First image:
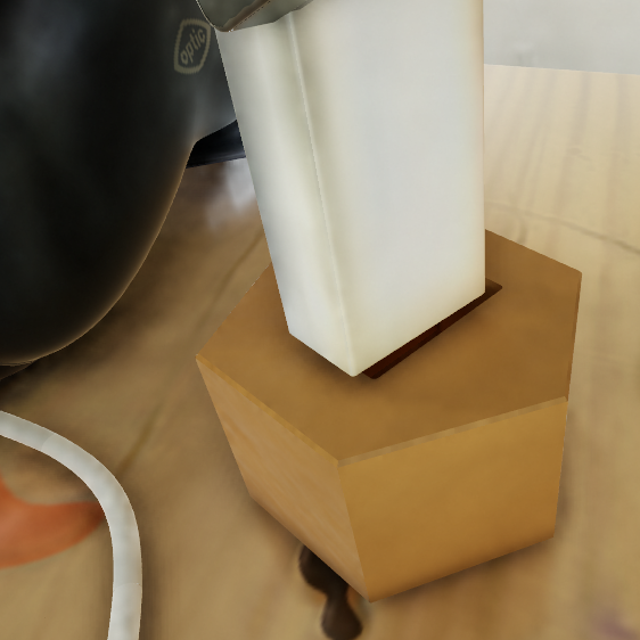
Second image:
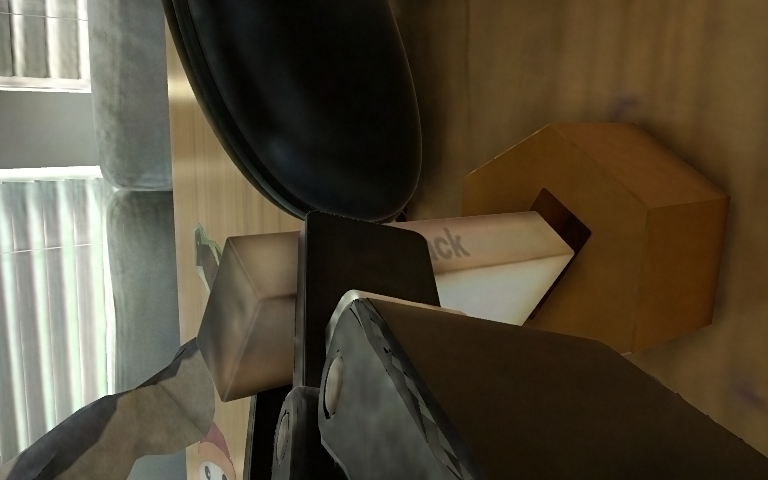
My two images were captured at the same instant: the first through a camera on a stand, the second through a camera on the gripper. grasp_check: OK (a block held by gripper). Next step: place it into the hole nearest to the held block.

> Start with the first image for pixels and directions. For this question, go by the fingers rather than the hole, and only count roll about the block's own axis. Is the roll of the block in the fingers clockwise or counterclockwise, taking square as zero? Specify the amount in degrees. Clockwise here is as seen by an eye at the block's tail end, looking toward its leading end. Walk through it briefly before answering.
Across its leading end, its midline runs from (319, 356) to (454, 276)
Square in the fingers, that would run from (319, 356) to (453, 276)
So it's rolled about 0°
Final answer: 0°

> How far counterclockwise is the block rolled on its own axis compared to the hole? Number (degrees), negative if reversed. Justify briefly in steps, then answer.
Across its leading end, its midline runs from (319, 356) to (454, 276)
Matched to the hole, that would run from (321, 357) to (452, 275)
So it's rolled about 2° clockwise
Final answer: -2

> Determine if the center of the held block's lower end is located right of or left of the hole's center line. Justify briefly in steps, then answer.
Leading end at (392, 313), hole at (407, 308)
Gap along the axis ≈ 2.0 mm
Pushed straight in, it lands at (393, 323)
Its miss has a component of 15.1 px left
Scale that way ≈ 6.63 px/mm
Offset = 15.1 / 6.63 = 2.3 mm
Final answer: Left

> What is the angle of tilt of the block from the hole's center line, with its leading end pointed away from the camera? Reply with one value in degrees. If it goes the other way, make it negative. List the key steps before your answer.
If it were straight, the block would be seen about 52° from end-on
It's seen about 53° from end-on
Its tail end leans 53 - 52 = 1° away from the camera, so its leading end points towards the camera
Final answer: -1

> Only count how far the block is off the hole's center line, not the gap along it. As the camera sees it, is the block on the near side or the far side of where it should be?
the near side
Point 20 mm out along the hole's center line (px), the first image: (394, 192)
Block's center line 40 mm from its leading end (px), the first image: (359, 26)
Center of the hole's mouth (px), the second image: (537, 255)
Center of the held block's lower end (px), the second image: (527, 271)
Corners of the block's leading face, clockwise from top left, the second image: (536, 209), (577, 252), (518, 331), (484, 288)
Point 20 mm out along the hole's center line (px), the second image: (476, 266)
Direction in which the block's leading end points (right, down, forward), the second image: [0.80, -0.08, 0.60]
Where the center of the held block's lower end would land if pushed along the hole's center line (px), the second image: (532, 270)
